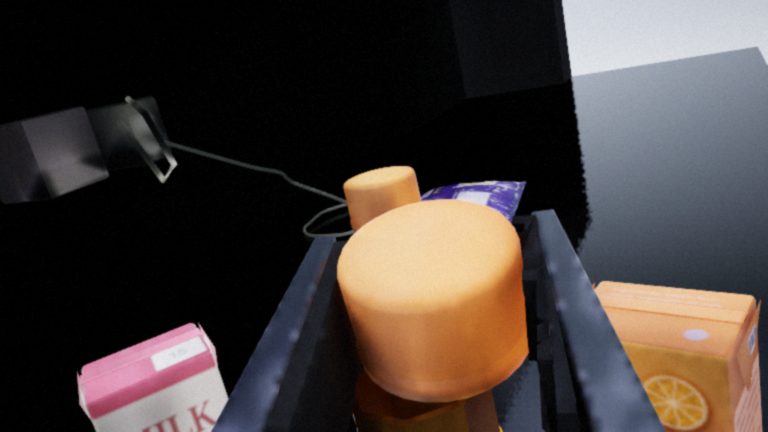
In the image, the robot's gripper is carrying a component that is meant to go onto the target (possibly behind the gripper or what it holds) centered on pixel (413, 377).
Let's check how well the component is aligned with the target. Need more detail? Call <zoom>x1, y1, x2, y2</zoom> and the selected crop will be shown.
<zoom>310, 12, 730, 432</zoom>
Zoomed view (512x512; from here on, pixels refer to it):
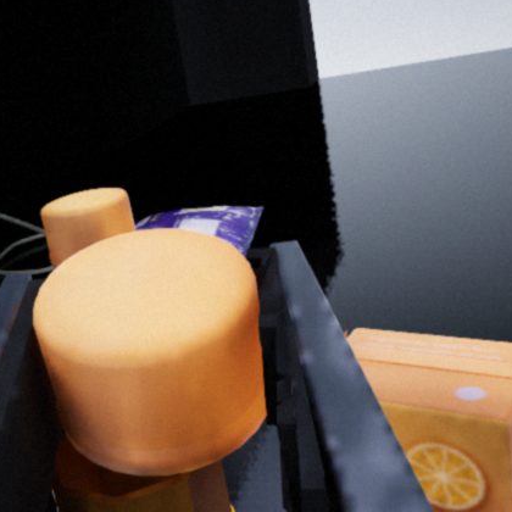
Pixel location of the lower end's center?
(163, 390)
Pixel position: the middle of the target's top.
(126, 444)
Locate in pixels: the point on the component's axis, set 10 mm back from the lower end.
(151, 337)
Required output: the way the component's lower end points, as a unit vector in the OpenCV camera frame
[0.22, 0.83, 0.52]
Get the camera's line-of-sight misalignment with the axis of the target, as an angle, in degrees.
58
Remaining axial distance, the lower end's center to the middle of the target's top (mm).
5.8 mm
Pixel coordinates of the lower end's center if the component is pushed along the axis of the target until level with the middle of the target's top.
(171, 424)
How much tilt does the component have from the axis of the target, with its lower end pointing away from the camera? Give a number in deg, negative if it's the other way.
14
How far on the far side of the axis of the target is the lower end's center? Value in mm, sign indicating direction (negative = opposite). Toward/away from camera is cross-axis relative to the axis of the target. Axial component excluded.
2.7
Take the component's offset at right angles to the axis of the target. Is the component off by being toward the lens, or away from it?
Away from the lens, 2.7 mm.
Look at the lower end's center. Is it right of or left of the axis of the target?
right
